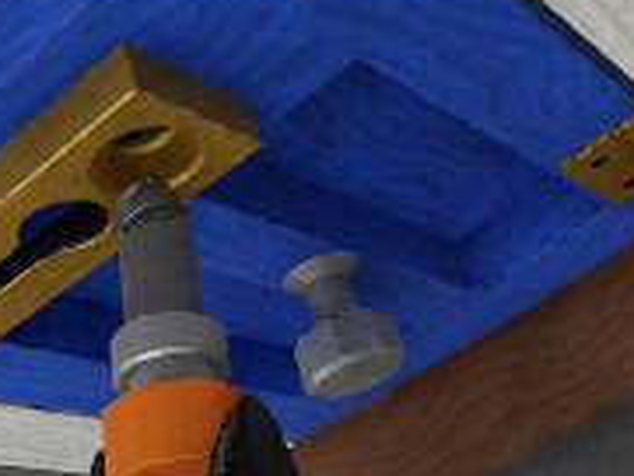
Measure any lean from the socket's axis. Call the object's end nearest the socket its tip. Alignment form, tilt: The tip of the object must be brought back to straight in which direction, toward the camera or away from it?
The tip must be brought back 7° toward the camera.
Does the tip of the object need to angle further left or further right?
Further left
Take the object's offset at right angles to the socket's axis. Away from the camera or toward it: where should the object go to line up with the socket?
Toward it
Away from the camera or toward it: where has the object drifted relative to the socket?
Away from it
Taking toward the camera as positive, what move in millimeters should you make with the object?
1.9 mm
